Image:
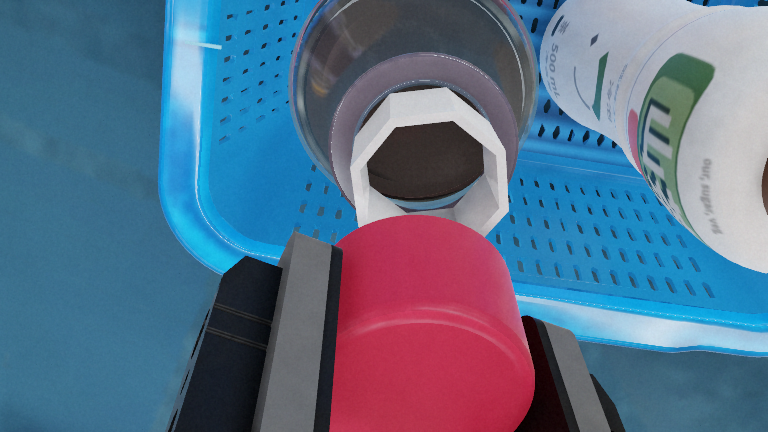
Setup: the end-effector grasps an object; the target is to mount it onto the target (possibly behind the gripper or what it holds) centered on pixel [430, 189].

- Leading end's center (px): (411, 298)
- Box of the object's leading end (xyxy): [312, 214, 511, 370]
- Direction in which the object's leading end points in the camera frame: [-0.01, -0.54, 0.84]
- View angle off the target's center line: 20 deg
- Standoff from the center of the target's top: 6 mm
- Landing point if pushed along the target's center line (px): (410, 281)
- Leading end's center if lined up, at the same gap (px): (432, 202)
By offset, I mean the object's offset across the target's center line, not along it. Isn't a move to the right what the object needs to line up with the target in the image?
Yes
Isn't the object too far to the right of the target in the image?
No
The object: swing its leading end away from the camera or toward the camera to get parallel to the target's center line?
Away
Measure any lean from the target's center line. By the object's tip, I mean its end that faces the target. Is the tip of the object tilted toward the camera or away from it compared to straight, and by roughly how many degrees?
Toward the camera, 12°
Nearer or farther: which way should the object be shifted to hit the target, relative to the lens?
Nearer
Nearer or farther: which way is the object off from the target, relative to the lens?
Farther
